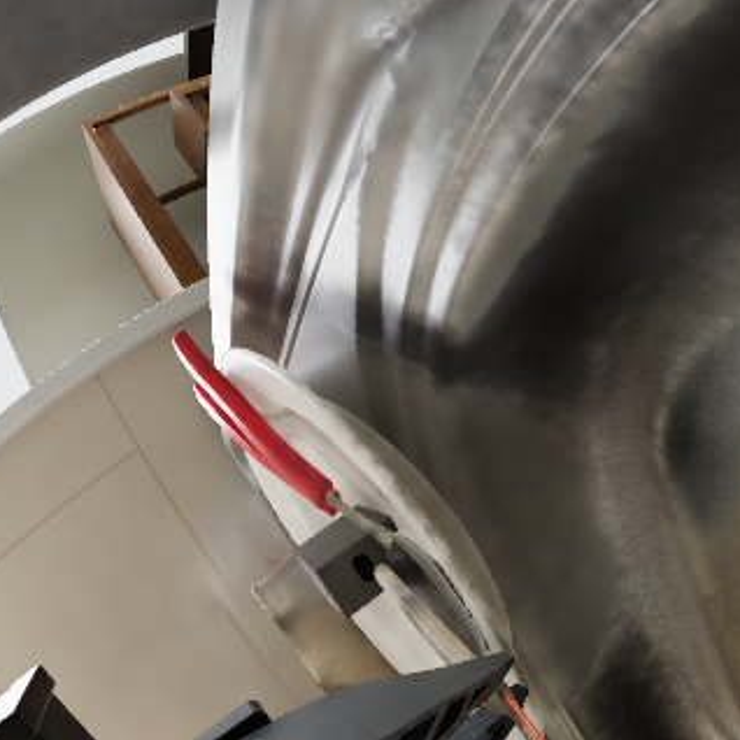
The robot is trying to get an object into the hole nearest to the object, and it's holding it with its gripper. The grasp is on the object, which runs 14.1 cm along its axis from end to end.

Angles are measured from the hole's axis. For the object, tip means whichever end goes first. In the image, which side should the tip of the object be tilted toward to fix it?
Left
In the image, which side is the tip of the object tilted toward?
Right
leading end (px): (384, 576)
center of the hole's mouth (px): (365, 568)
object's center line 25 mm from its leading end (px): (402, 597)
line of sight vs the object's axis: 25°
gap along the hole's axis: 18.9 mm
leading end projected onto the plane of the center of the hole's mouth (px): (367, 564)
